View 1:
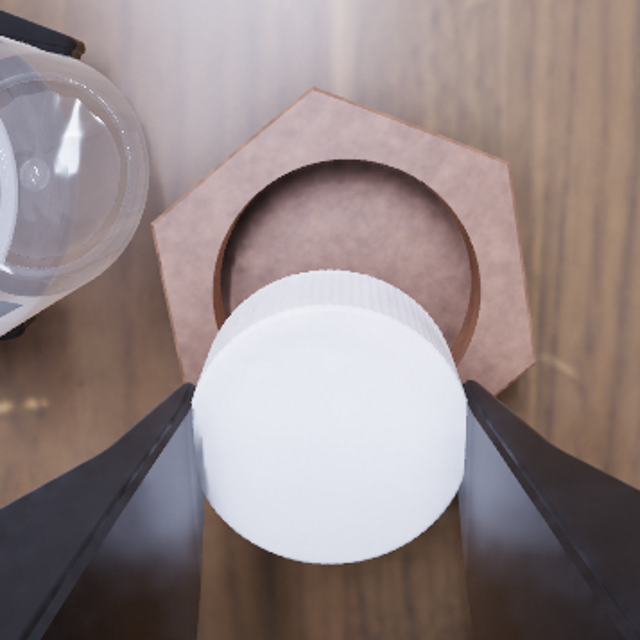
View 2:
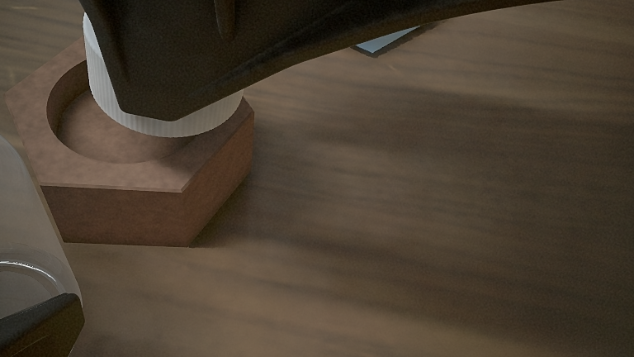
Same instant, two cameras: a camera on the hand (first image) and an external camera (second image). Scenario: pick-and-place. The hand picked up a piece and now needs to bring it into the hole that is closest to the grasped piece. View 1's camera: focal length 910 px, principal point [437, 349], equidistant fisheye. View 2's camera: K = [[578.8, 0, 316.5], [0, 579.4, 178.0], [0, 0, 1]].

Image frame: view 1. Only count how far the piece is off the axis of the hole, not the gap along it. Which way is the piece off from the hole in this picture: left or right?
left
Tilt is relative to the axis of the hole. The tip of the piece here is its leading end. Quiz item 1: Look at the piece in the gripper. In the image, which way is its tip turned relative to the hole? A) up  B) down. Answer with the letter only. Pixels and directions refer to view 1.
A
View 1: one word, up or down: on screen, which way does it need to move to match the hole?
up
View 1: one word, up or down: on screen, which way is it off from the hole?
down
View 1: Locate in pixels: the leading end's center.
[329, 392]
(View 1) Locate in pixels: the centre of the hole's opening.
[347, 294]
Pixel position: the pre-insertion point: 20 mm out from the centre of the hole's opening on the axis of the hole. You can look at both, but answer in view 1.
[349, 319]
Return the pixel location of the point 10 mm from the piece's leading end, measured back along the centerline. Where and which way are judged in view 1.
[329, 420]
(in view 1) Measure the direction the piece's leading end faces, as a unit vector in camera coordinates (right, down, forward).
[-0.11, -0.32, 0.94]
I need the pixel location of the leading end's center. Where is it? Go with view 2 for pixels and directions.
[168, 80]
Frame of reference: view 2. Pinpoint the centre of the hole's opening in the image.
[131, 101]
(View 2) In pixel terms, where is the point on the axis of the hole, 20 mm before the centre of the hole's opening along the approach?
[121, 43]
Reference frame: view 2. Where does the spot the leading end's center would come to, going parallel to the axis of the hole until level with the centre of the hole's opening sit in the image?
[172, 117]
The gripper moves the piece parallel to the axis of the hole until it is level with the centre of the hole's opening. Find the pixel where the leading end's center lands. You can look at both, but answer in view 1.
[329, 369]
